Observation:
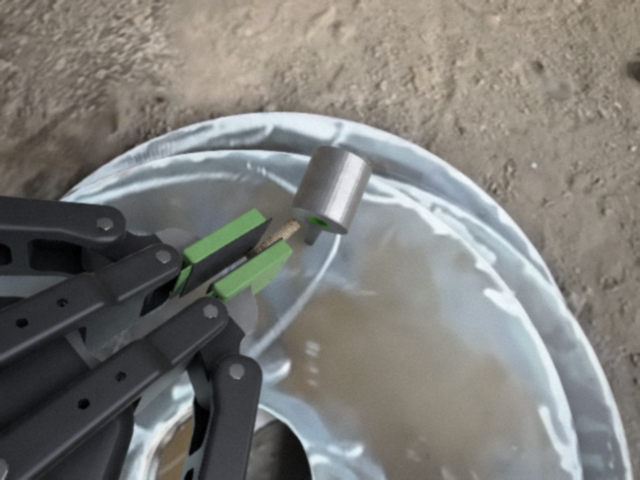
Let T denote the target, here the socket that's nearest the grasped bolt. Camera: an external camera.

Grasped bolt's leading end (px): (296, 222)
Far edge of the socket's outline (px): (317, 223)
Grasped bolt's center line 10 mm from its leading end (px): (278, 238)
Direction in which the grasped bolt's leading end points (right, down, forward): [0.74, -0.66, 0.12]
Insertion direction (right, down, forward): [0.37, -0.91, 0.18]
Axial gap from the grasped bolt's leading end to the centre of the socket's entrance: 3 mm
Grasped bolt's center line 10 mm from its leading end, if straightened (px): (287, 244)
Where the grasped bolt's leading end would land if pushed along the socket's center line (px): (298, 216)
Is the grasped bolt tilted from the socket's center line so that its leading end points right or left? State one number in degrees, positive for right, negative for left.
25
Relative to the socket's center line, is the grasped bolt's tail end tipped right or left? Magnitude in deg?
Left, 25°
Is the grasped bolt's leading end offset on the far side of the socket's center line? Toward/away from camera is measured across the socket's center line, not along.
Yes
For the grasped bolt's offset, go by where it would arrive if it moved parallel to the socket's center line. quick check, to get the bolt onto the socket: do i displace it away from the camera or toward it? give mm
toward the camera, 4 mm
